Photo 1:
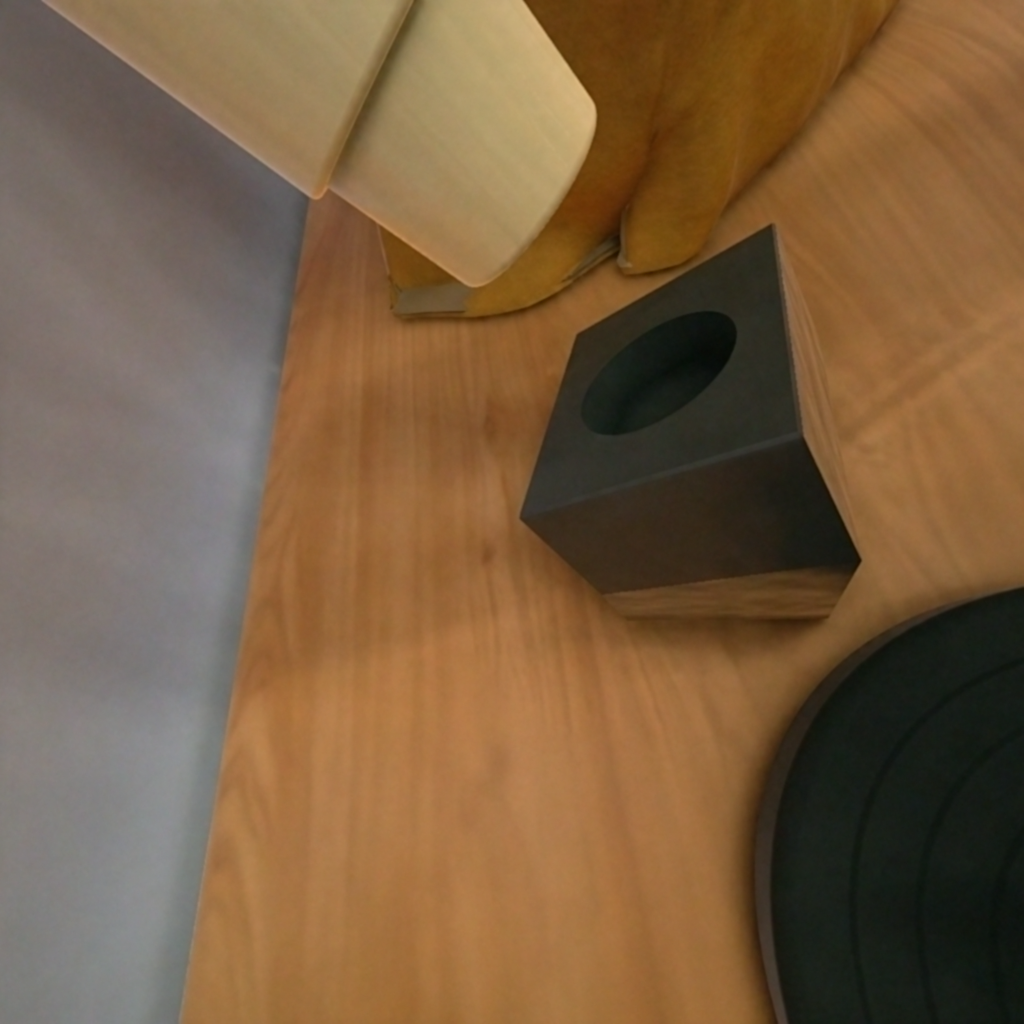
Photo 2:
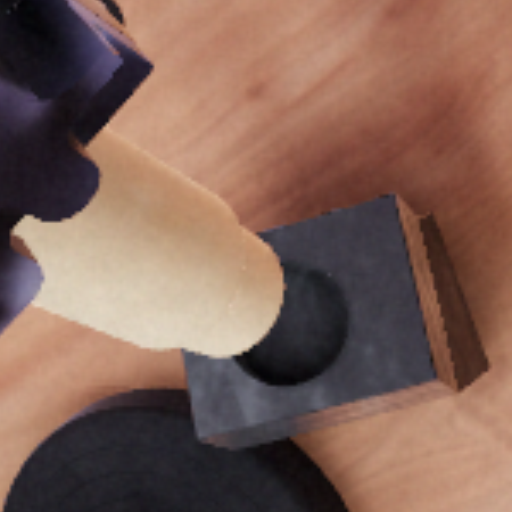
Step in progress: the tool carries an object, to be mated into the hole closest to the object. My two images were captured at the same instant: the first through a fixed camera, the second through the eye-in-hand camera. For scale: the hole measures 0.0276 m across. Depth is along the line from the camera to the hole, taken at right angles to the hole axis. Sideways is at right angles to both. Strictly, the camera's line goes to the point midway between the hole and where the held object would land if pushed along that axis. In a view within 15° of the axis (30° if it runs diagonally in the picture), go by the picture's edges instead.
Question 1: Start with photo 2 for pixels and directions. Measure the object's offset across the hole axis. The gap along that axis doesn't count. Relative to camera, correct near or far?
Near
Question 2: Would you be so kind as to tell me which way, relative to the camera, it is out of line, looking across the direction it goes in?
Away from the camera
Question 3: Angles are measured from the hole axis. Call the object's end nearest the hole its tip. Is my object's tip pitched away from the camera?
No.
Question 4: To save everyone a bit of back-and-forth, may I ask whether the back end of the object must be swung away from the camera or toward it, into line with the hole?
Toward
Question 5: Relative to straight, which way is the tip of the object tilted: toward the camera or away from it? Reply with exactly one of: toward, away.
toward
